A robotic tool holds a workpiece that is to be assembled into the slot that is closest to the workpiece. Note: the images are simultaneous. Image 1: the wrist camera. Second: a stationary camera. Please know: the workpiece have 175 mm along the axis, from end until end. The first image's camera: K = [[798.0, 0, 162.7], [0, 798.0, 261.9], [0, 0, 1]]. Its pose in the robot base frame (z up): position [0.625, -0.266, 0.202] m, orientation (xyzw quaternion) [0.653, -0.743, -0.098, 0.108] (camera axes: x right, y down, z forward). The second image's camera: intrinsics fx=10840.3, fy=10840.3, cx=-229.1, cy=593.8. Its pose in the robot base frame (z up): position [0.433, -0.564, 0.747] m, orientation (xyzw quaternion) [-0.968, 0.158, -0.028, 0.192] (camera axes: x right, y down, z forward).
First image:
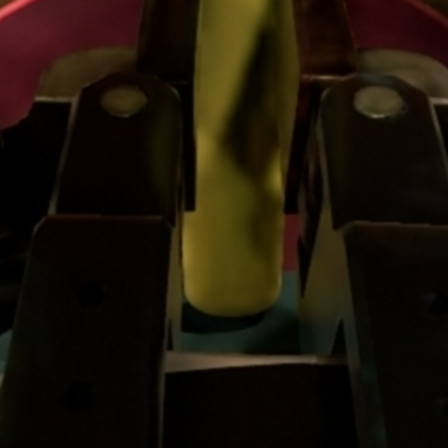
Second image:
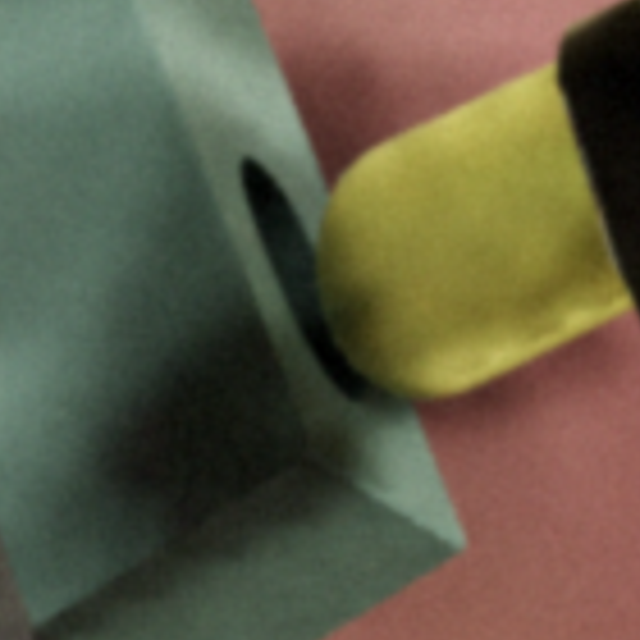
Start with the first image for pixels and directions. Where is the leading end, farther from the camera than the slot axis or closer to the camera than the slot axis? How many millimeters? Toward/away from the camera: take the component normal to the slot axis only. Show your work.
The first image: leading end at (231, 312), slot at (215, 315)
The second image: leading end at (326, 314), slot at (302, 278)
Let g be the gap along the axis, d the offset away from the first image's camera, and s the offset to the right in the first image
s ≈ 3.6 mm
In the first image it looks 0.1 mm out along the axis: 0.61 g + 0.79 d - 0.01 s = 0.1
In the second image it looks 0.1 mm out along the axis: 0.95 g + 0.27 d - 0.13 s = 0.1
Solving: g = 0.7 mm, d = -0.4 mm
Answer: Closer, 0.4 mm
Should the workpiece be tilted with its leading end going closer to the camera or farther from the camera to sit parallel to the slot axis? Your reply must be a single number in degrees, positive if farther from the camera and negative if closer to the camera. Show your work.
If it were straight, the workpiece would be seen about 38° from end-on
It's seen about 41° from end-on
Its tail end leans 41 - 38 = 3° farther from the camera, so its leading end points closer to the camera
Answer: 3
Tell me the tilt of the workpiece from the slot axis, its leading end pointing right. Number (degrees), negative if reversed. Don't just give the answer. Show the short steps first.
Leading end at (231, 312)
50 mm back along its center line: (235, 122)
If it were straight, that would be at (205, 132)
The difference has a component of 31.6 px right
At about 5.9 px/mm, that's 31.6 / 5.9 = 5.4 mm
Its tail end leans asin(5.4 / 50) = 6° that way, so its leading end points left
Answer: -6
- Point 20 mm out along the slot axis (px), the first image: (205, 254)
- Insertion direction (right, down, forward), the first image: [0.15, 0.66, 0.74]
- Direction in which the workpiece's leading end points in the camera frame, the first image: [0.05, 0.70, 0.72]
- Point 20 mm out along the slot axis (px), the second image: (529, 133)
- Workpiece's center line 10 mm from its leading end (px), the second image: (447, 255)
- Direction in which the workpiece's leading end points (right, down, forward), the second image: [-0.84, 0.40, 0.37]
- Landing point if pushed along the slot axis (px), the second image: (318, 319)
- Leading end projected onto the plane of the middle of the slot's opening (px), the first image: (231, 314)
